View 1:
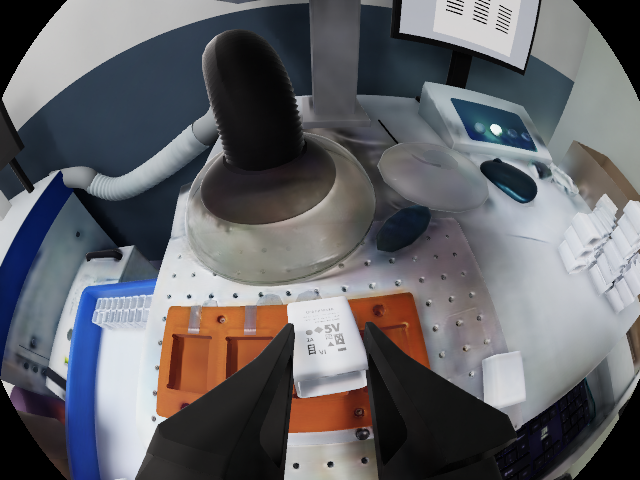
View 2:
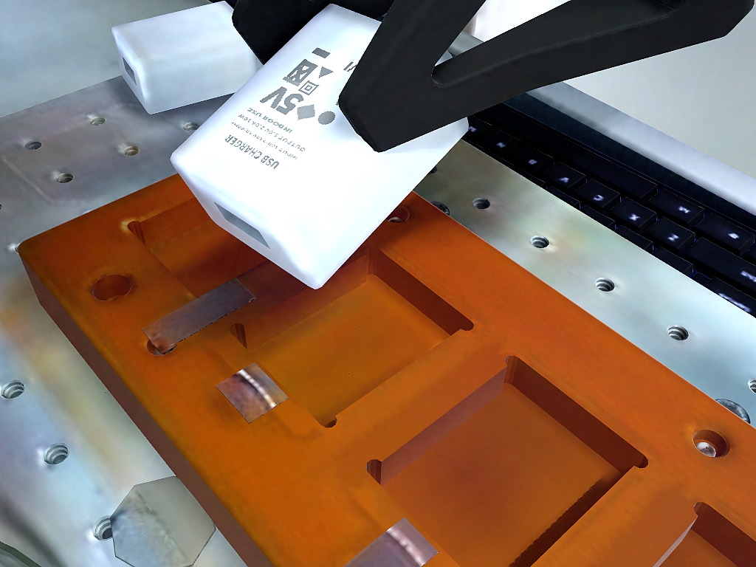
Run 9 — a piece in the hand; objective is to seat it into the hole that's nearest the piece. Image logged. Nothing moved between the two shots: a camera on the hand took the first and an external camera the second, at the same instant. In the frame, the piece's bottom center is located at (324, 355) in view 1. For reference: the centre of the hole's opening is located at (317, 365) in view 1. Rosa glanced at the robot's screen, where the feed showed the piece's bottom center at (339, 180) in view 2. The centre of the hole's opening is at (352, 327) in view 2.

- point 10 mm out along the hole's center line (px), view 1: (317, 363)
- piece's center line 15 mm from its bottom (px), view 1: (324, 341)
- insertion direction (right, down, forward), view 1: [0.02, 0.61, 0.79]
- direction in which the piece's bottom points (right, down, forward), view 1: [0.02, 0.84, 0.55]
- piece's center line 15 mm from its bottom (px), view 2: (317, 130)
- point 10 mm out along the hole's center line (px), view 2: (352, 298)
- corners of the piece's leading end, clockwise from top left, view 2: (213, 223), (355, 84), (468, 135), (320, 296)
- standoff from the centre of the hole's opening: 41.1 mm
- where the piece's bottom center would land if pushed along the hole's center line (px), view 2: (341, 315)
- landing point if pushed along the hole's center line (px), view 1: (324, 365)
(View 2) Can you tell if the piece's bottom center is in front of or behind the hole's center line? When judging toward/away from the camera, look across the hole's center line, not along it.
behind
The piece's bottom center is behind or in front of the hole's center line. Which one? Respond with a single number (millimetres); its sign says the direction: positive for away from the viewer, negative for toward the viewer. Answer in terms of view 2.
4.0
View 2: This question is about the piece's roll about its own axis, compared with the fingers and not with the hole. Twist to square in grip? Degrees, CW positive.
+10°
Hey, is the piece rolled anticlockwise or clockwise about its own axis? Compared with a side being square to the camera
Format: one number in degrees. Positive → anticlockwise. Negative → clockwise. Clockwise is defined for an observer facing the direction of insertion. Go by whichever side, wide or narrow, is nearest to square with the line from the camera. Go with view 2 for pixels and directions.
29
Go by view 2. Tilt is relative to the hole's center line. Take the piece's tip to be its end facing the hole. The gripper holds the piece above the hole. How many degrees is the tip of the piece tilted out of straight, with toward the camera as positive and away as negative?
-12°
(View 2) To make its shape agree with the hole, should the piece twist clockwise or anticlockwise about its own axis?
clockwise
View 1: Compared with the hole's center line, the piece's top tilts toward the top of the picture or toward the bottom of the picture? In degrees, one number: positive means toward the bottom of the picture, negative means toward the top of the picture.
-19
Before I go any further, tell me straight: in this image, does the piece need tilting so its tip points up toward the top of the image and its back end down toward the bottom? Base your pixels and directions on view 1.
Yes
